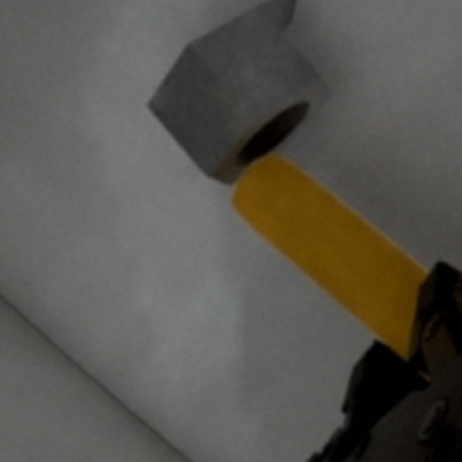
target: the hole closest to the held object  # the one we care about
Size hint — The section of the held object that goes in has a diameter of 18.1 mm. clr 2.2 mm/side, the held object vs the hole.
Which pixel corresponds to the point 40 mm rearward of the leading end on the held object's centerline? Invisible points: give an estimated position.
(380, 285)
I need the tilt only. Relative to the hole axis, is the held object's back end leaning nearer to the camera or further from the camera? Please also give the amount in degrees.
nearer, 2.8°
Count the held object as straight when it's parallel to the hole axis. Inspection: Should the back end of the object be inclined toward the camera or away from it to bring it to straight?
The back end should be inclined 2.8° away from the camera.
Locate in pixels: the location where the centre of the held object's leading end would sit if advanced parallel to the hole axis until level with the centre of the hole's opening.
(238, 164)
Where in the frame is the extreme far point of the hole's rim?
(279, 144)
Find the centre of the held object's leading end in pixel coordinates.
(248, 175)
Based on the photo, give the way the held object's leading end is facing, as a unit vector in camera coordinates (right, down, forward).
[-0.76, -0.64, 0.11]
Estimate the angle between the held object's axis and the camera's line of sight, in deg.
73.6°
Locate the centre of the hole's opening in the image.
(272, 134)
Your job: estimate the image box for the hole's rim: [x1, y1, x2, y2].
[235, 101, 309, 167]
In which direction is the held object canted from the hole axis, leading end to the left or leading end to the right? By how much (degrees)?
left, 9.7°
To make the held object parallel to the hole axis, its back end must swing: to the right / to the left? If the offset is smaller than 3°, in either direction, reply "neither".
left
